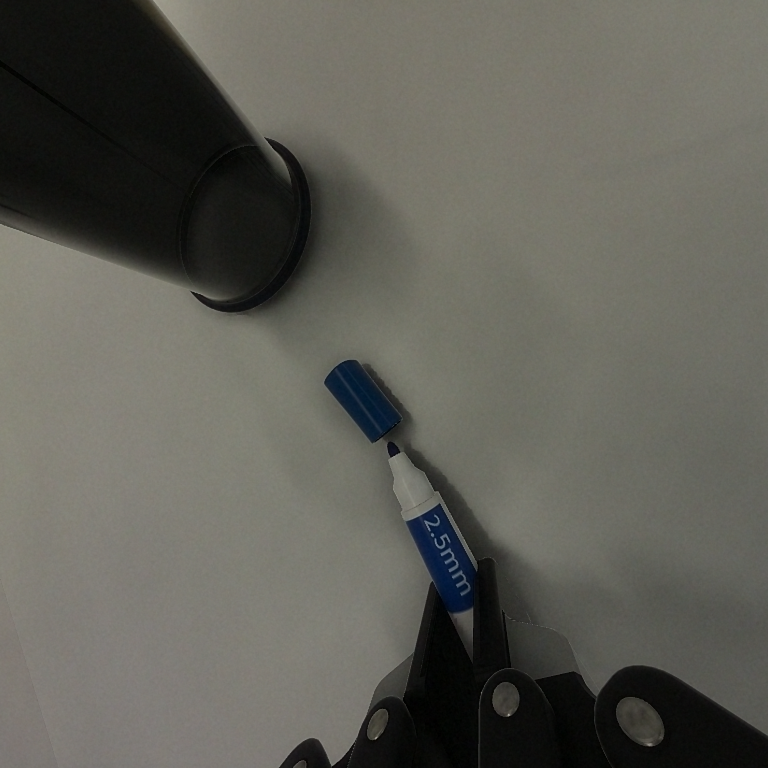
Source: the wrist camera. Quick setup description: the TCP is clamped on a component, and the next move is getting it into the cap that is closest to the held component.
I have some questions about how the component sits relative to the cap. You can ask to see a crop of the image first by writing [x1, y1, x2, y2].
[350, 370, 480, 500]
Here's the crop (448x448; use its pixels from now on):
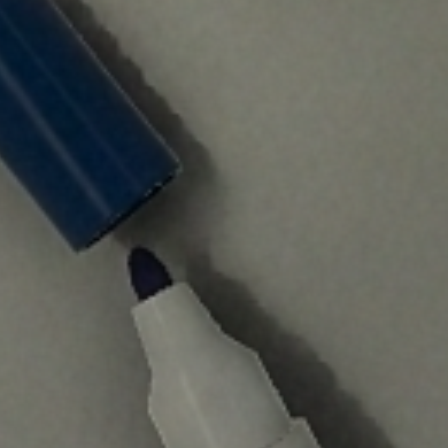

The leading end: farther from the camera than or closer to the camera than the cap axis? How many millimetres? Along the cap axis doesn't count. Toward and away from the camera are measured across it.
Can't tell exactly from this view: somewhere between 11 mm closer and 17 mm farther. A closer look or another angle would help.

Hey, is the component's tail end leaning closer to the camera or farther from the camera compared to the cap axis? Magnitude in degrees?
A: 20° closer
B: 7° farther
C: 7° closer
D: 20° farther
C

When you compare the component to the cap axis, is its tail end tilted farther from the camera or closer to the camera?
Closer

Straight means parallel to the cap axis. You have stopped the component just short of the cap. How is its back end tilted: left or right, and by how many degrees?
Left, 11°

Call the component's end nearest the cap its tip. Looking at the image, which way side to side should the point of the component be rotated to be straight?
Left
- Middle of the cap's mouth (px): (131, 211)
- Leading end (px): (134, 247)
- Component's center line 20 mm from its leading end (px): (220, 416)
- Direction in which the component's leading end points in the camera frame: [-0.45, -0.83, 0.34]
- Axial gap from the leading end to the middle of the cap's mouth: 3 mm
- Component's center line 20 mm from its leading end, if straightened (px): (249, 392)
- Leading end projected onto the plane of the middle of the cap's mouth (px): (115, 223)
